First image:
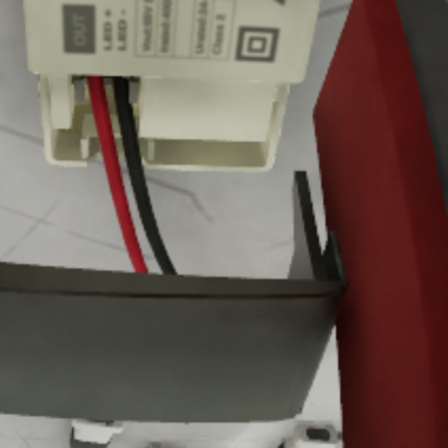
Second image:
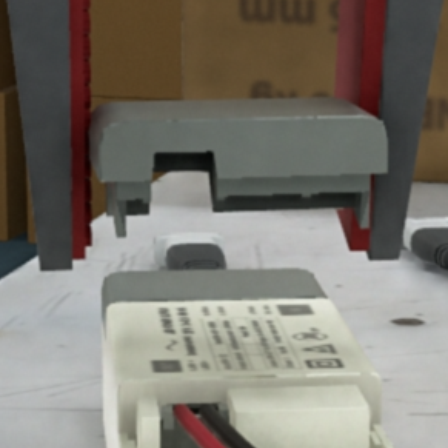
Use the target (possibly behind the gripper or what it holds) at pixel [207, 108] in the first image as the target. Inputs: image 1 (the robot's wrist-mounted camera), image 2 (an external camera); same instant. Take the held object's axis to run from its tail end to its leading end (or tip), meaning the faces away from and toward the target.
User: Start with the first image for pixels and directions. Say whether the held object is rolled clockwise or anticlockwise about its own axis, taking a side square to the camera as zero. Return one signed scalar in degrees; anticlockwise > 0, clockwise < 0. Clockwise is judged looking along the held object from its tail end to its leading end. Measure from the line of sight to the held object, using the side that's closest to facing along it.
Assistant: +2
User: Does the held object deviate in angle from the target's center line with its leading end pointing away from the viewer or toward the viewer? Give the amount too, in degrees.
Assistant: 1° away
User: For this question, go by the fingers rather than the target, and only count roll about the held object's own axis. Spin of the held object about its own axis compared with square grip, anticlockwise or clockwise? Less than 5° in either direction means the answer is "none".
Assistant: none
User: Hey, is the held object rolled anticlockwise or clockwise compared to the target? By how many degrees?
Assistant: 1° anticlockwise
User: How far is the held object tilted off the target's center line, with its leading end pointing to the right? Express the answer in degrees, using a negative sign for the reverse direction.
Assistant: +1
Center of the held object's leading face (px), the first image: [141, 238]
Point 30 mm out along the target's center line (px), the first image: [222, 265]
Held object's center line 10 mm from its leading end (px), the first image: [138, 305]
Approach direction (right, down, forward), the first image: [0.00, -0.63, 0.78]
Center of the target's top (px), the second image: [298, 397]
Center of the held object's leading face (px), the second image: [235, 224]
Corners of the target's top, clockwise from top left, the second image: [226, 388], [357, 384], [371, 406], [235, 411]
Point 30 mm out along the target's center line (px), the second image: [299, 199]
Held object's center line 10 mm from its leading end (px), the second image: [233, 156]
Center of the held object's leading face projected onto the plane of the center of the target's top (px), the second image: [235, 399]
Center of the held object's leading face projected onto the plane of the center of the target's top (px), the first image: [144, 104]
